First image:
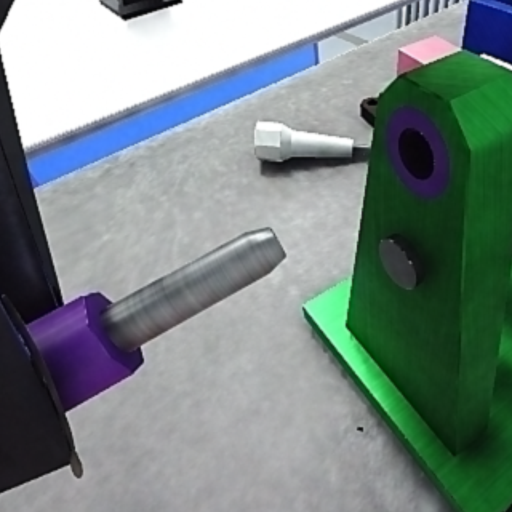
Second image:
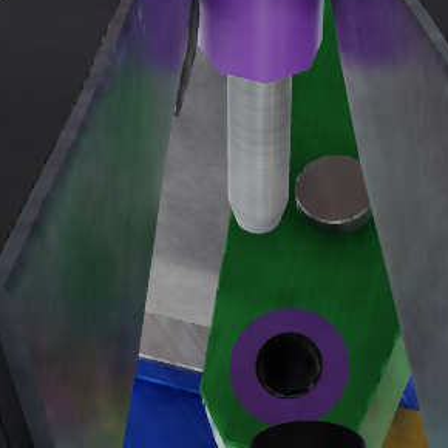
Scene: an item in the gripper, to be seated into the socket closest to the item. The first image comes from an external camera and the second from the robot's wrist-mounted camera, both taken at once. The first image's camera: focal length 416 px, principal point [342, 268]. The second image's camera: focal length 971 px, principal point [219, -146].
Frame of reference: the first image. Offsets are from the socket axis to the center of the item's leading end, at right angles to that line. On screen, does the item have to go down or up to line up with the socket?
Up
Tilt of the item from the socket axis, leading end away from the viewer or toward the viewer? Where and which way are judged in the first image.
toward
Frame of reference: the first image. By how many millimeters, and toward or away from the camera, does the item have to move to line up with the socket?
1.4 mm toward the camera.
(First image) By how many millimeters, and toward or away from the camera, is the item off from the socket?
1.4 mm away from the camera.
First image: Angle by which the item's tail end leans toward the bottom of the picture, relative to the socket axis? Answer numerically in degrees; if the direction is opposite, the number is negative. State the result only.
1
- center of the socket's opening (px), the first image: [416, 154]
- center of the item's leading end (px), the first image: [278, 241]
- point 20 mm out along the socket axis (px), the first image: [329, 199]
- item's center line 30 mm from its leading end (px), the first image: [110, 333]
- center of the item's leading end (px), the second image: [258, 217]
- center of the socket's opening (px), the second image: [289, 364]
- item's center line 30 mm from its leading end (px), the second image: [260, 38]
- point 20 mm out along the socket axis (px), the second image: [269, 285]
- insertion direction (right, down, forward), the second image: [0.18, 0.83, 0.53]
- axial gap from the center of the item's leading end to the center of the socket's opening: 31.1 mm
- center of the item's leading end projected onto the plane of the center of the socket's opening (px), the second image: [289, 347]
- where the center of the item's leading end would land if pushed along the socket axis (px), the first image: [417, 167]
